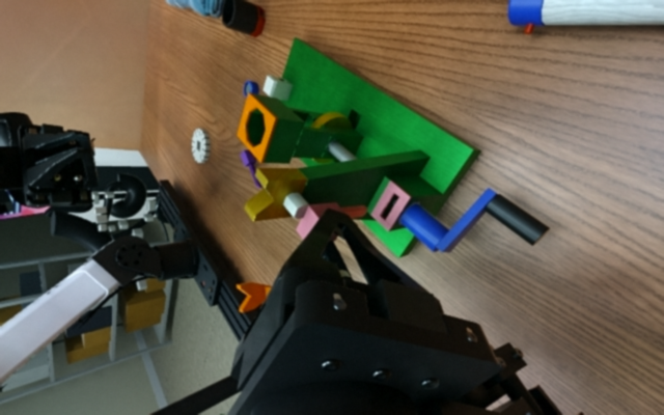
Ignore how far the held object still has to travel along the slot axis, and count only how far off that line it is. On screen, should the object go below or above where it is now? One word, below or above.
above

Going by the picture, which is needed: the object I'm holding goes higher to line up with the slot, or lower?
higher

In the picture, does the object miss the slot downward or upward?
It misses downward in the picture.

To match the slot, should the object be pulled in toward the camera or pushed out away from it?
Pulled in
